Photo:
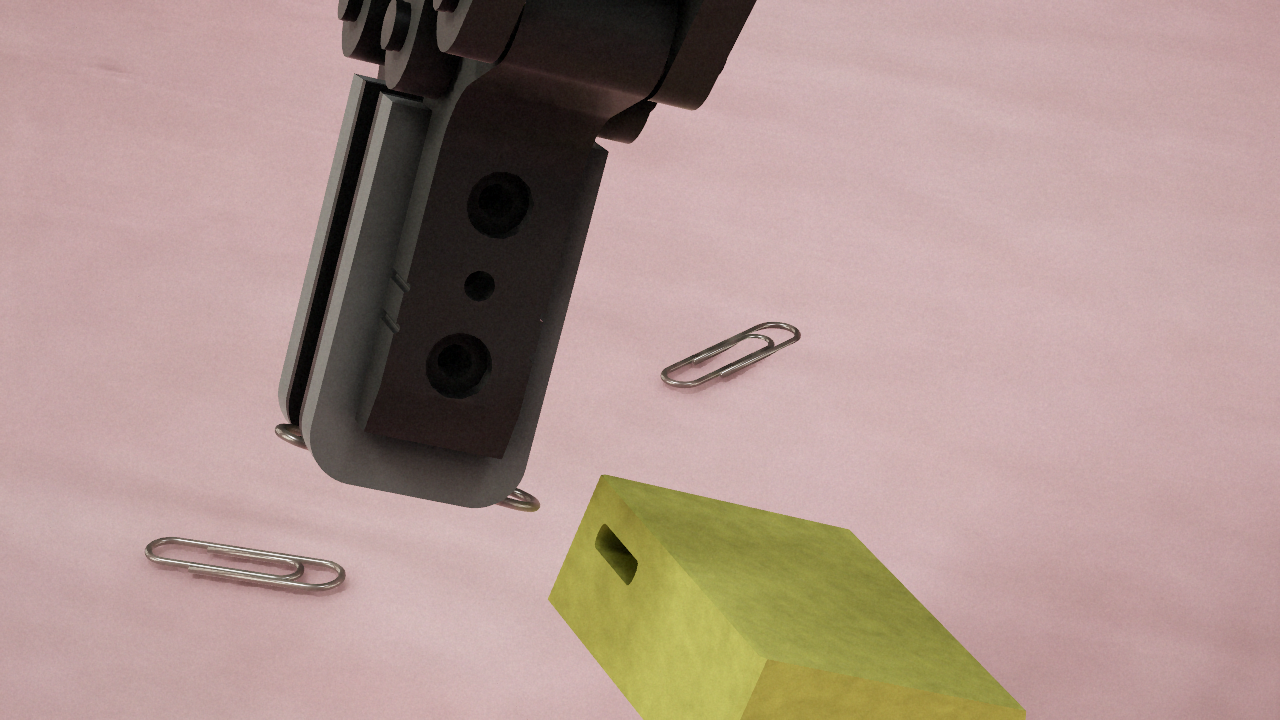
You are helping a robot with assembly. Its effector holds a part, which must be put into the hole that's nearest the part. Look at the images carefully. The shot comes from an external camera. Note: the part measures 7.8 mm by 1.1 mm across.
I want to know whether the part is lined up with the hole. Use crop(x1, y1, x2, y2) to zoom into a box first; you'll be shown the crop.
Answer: crop(440, 420, 640, 620)
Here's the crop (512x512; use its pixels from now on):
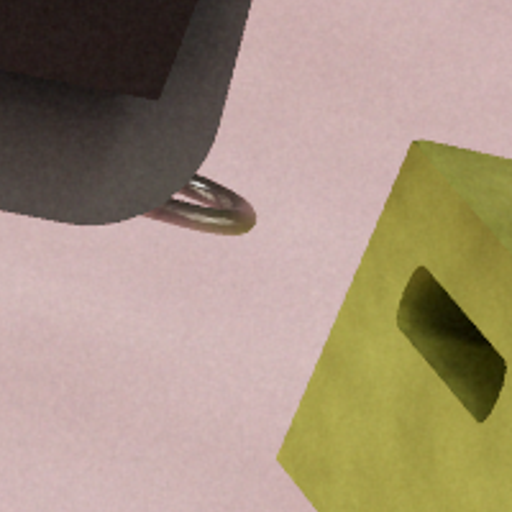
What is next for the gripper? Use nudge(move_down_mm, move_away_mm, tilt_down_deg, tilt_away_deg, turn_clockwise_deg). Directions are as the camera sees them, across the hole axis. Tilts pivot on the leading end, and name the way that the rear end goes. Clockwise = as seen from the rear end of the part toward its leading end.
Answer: nudge(3.3, -1.4, 3, -13, 9)
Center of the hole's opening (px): (450,343)
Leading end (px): (254,216)
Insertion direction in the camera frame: [0.84, 0.21, 0.51]
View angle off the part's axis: 73.2 deg
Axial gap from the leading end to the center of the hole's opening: 0.0093 m
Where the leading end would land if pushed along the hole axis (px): (451,259)
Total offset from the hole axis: 0.0036 m
